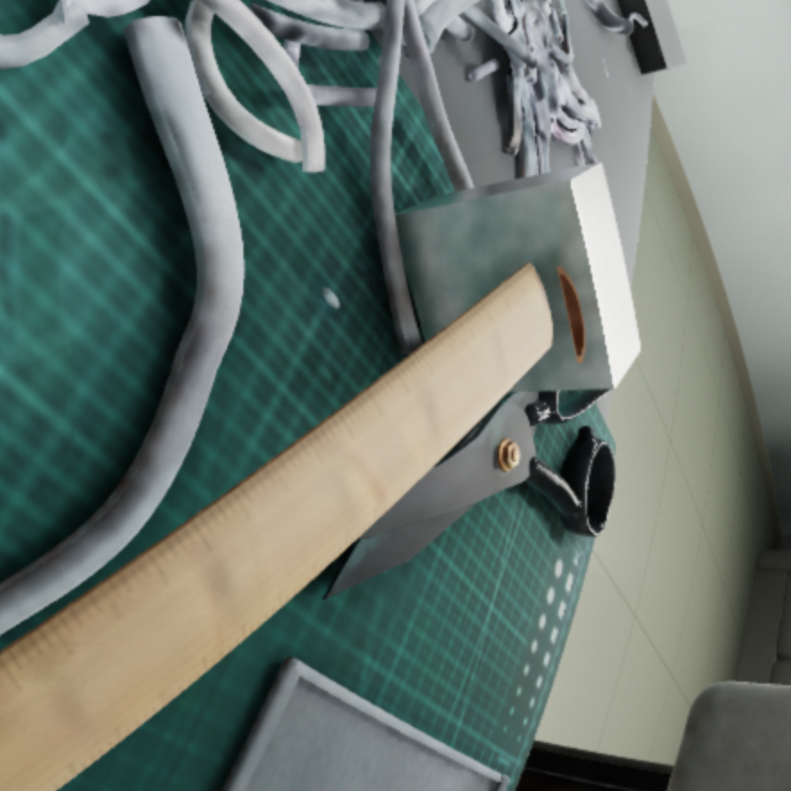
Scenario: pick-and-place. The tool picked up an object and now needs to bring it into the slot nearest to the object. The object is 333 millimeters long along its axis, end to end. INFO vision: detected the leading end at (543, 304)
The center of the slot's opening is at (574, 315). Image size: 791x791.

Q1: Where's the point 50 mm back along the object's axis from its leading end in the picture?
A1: (461, 380)
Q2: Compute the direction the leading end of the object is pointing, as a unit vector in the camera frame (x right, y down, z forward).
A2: [0.68, -0.41, 0.60]
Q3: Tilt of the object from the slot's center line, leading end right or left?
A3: right
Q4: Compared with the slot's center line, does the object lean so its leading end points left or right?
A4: right
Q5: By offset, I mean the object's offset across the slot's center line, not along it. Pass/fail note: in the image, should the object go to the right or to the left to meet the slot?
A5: To the right
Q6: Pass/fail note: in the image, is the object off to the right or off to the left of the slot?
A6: Off to the left
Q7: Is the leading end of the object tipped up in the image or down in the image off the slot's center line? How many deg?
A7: up, 3°
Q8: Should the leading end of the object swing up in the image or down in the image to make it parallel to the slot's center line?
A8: down
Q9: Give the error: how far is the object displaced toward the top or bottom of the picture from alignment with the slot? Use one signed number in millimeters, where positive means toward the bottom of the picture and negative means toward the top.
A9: -8.6 mm
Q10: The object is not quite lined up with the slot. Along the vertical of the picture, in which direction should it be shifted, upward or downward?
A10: Downward
